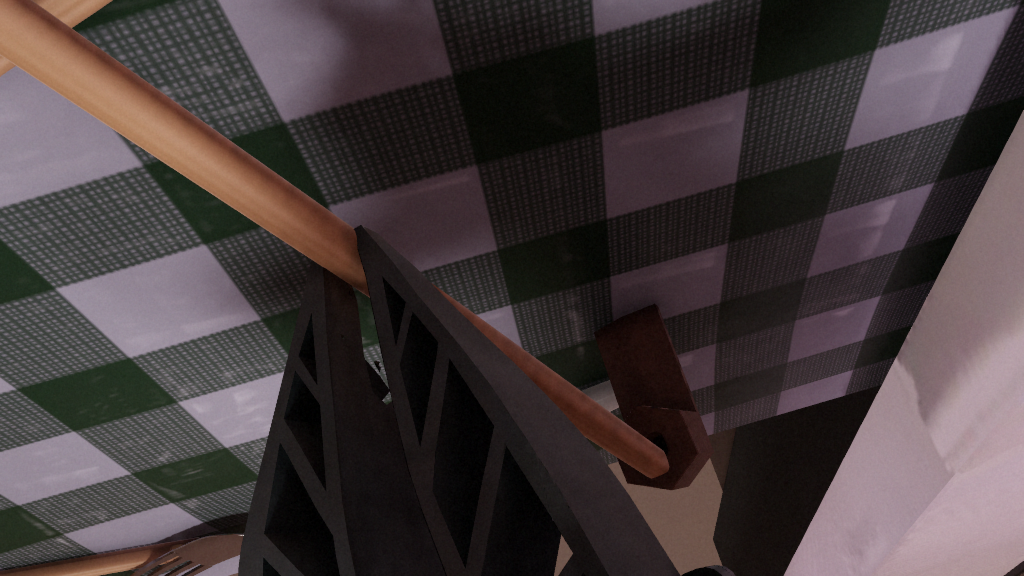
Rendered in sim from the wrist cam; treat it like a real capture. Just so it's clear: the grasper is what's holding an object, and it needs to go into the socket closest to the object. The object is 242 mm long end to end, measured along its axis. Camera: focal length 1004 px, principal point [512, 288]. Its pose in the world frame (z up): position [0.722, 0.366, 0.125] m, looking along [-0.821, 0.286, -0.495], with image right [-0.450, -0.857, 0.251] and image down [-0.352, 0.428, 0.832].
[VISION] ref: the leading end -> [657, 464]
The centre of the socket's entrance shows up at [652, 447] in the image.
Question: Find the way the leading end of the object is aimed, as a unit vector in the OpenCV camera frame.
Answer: [0.47, 0.38, 0.80]
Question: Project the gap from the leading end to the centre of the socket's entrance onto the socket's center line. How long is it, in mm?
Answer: Hard to tell from nearly end-on: roughly 0 to 18 mm. A look from the side would help.
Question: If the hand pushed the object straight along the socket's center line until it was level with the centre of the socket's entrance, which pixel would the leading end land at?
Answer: [668, 463]
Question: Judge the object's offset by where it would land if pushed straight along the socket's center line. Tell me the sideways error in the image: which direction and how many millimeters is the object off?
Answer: Right, 3.7 mm
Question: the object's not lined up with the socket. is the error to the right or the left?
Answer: to the right
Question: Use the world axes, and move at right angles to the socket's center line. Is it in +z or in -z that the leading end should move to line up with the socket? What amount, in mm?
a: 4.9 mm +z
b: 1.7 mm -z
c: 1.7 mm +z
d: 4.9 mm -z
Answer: d
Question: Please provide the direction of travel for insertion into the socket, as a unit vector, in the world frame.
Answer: [-0.97, 0.00, -0.25]
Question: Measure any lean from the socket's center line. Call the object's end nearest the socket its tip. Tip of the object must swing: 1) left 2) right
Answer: 1
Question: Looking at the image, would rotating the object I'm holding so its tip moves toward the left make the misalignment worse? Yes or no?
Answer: No
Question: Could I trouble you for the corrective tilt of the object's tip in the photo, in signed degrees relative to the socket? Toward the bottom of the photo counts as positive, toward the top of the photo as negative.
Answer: -15°
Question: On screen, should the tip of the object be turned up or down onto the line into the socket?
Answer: up
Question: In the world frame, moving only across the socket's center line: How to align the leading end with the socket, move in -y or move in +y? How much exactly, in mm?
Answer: +y, 1.9 mm
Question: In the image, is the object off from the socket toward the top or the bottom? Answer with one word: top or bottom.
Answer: bottom
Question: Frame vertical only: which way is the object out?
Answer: Toward the bottom
